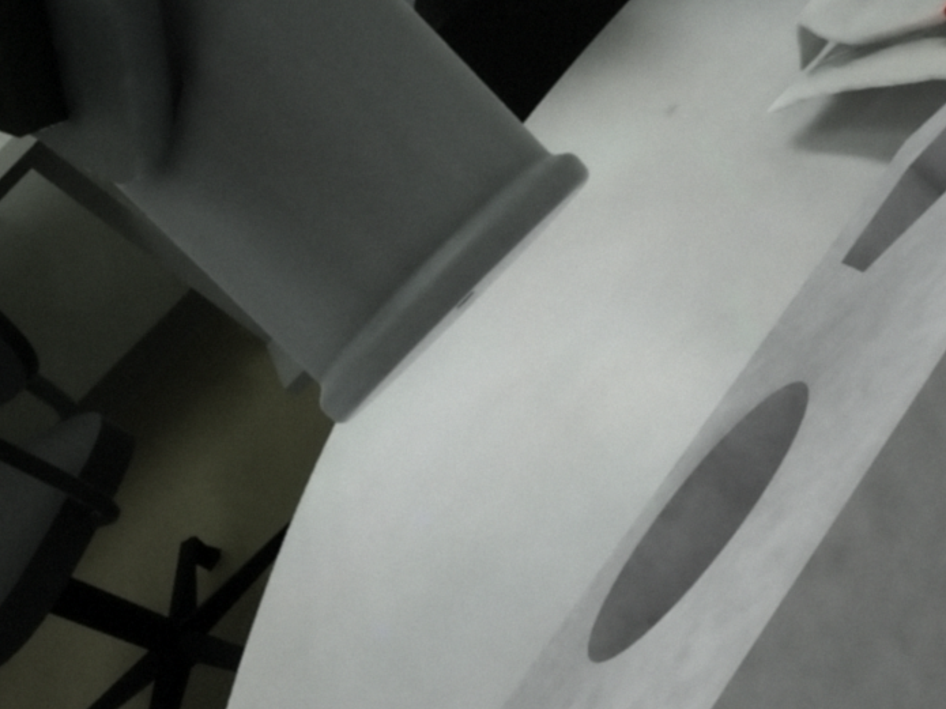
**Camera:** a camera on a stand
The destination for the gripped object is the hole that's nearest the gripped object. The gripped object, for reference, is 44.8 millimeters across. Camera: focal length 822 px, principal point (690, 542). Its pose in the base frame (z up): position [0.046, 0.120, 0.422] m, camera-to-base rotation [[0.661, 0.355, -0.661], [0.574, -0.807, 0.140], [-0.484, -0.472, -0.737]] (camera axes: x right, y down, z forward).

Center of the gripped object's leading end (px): (469, 304)
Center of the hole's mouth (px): (691, 518)
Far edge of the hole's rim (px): (670, 498)
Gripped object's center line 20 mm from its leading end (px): (343, 176)
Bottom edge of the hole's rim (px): (587, 653)
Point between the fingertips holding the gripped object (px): (300, 41)
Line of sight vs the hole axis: 78 deg
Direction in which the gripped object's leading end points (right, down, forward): [0.66, 0.66, 0.36]
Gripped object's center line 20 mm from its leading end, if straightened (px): (334, 198)
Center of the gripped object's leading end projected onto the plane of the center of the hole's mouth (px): (715, 496)

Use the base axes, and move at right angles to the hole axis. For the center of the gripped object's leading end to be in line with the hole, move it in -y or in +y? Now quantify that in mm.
3.7 mm -y

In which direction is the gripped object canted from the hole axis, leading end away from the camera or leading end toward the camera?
Away

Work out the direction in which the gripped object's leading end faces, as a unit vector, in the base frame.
[0.43, -0.11, -0.89]

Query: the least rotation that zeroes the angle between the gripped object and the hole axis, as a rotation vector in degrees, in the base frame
[5, -10, 4]

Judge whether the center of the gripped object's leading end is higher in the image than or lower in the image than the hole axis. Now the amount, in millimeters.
4.4 mm higher

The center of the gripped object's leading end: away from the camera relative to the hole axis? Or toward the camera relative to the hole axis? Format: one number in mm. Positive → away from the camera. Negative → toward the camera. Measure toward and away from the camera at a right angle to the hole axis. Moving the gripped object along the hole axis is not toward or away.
-3.8

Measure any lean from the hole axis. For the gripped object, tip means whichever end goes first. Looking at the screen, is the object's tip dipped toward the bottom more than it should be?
Yes

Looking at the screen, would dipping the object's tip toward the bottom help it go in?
No
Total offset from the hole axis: 5.8 mm
